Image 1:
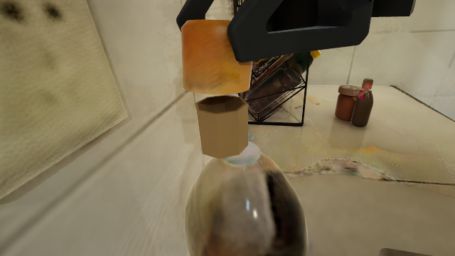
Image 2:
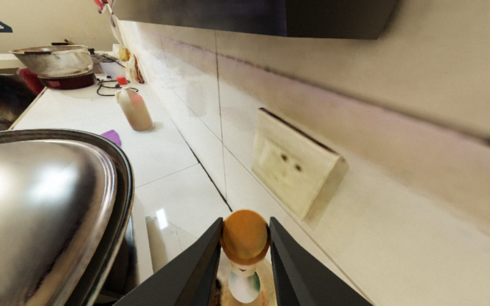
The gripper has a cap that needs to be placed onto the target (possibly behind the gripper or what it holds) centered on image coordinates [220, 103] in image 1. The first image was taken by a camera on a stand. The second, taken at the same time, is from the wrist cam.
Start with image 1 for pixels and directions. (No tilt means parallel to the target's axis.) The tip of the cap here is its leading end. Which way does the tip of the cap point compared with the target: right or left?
Left
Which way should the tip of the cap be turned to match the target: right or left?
Right
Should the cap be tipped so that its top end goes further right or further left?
left
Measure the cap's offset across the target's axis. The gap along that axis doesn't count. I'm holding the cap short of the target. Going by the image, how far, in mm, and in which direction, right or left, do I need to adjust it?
1.5 mm, right
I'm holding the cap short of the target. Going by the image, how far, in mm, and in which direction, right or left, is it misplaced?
1.5 mm, left
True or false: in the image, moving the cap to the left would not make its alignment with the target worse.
False
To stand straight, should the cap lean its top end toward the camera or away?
toward
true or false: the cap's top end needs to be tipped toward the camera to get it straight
true
